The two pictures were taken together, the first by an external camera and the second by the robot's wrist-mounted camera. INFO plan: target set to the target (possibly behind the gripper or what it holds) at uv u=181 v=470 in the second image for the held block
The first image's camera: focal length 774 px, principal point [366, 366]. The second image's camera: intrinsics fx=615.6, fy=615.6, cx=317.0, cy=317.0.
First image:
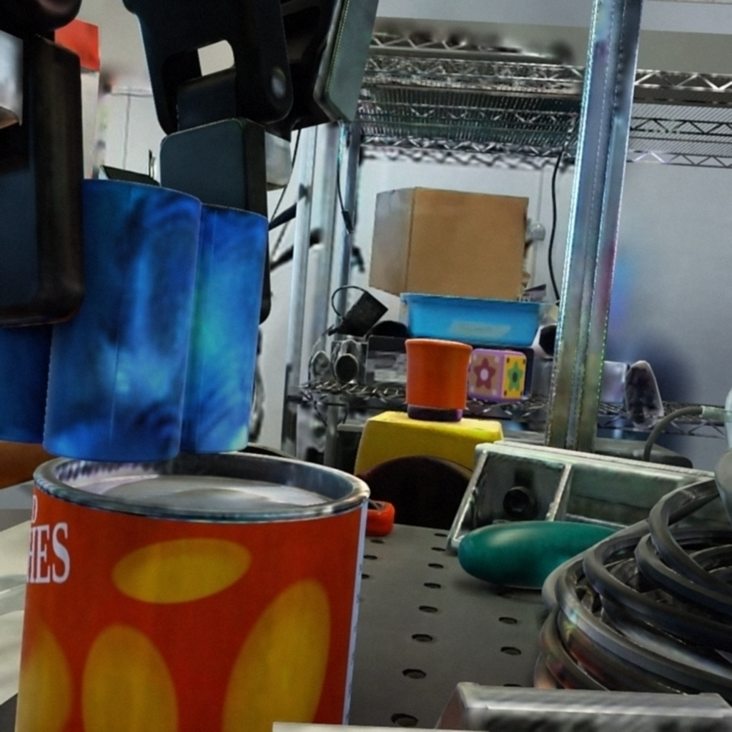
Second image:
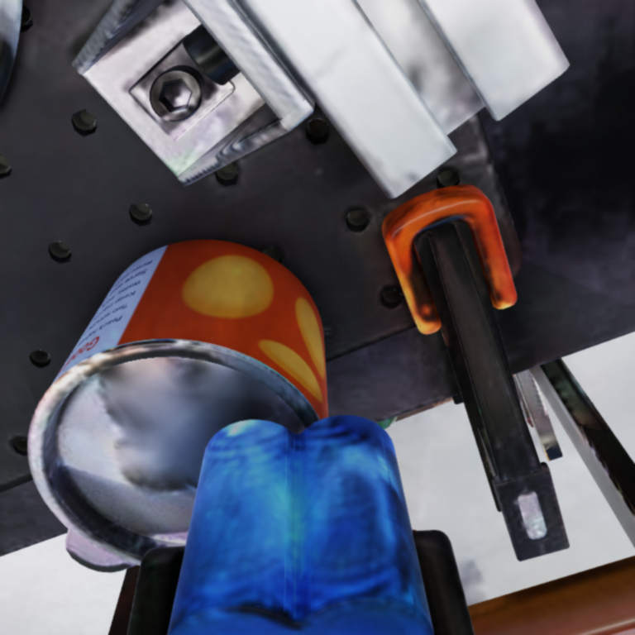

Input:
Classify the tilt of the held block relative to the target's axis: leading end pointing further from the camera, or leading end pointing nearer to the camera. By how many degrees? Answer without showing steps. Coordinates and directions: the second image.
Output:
further, 1 deg
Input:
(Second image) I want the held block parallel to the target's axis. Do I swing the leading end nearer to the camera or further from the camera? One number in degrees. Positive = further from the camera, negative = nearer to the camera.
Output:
-1
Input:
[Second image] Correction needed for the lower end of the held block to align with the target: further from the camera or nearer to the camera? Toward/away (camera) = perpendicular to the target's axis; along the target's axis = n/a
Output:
further
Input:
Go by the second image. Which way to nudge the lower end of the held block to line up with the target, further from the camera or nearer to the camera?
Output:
further
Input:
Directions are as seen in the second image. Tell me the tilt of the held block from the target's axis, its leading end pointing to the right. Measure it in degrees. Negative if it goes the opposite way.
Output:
0
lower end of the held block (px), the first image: [117, 438]
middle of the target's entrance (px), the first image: [209, 476]
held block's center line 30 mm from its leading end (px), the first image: [132, 261]
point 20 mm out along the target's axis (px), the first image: [216, 376]
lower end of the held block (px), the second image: [302, 490]
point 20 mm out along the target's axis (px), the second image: [164, 545]
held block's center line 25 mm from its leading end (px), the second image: [303, 599]
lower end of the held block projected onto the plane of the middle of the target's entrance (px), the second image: [301, 457]
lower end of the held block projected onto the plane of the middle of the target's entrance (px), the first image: [113, 495]
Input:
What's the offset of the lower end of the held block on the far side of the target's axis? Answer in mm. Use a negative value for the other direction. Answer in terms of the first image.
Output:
-20
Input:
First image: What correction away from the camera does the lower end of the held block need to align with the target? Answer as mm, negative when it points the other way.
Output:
20
